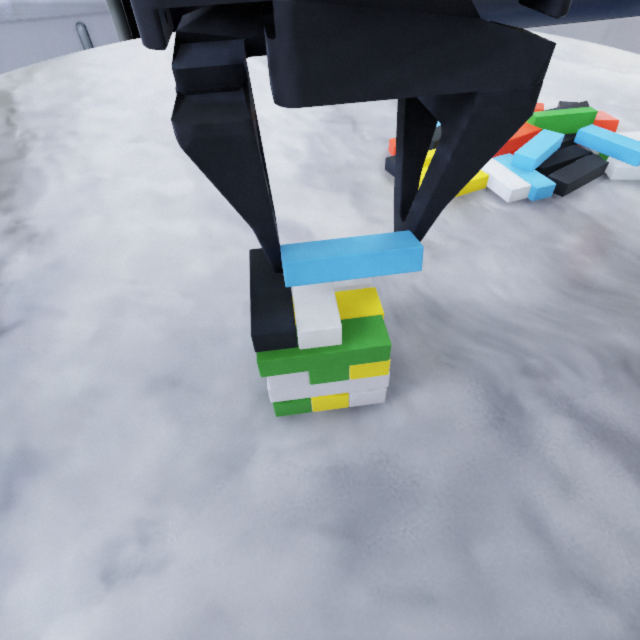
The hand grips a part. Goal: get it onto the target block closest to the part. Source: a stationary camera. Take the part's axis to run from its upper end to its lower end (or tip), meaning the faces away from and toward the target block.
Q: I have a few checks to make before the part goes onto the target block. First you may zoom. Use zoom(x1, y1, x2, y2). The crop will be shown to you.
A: zoom(240, 180, 460, 400)
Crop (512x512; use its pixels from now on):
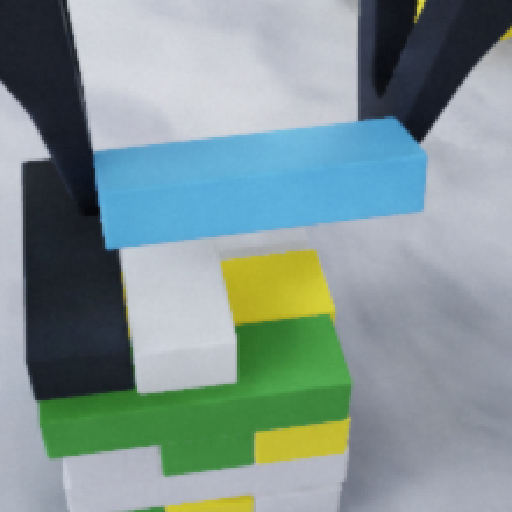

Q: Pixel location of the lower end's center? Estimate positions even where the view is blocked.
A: (257, 209)

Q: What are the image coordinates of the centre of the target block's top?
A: (272, 284)

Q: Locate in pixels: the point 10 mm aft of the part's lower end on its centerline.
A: (256, 152)

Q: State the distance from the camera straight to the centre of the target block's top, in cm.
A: 17.6 cm

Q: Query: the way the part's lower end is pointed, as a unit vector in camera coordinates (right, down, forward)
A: [0.06, 0.83, 0.55]

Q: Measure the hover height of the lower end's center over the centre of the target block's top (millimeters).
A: 18 mm

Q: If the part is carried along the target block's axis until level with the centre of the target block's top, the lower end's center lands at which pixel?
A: (255, 285)

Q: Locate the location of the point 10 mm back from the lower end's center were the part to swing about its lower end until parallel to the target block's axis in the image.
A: (258, 160)

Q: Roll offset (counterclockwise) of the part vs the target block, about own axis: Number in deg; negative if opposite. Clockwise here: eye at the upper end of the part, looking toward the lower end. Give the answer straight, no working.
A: 1

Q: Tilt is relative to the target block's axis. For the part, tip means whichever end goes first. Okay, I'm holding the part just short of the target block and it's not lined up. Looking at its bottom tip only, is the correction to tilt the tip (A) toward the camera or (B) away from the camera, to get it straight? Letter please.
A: B

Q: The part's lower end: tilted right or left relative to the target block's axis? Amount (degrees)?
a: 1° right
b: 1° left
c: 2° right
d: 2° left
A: c
